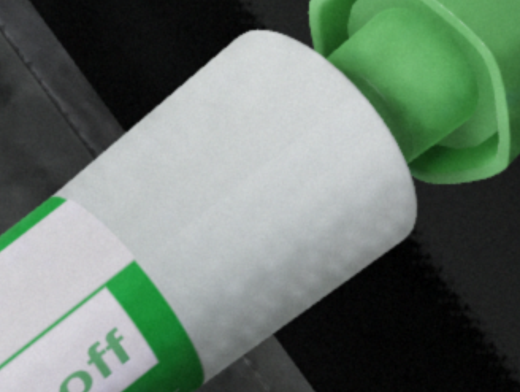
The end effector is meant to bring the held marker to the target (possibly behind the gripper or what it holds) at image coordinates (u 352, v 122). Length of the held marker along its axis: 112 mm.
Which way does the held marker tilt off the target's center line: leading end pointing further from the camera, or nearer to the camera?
nearer

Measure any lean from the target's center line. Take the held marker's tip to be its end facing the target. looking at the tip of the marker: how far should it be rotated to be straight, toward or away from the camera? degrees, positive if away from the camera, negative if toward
+5.2°

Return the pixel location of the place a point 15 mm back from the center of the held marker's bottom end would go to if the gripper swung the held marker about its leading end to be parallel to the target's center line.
[167, 258]

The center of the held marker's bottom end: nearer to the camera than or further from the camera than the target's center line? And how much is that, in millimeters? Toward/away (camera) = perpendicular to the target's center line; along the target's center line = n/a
0.6 mm further

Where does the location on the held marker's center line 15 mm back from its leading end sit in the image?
[162, 261]

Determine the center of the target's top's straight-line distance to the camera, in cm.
9.6 cm

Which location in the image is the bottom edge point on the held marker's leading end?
[403, 238]

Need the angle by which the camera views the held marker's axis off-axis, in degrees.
65.9

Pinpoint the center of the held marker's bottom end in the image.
[320, 137]
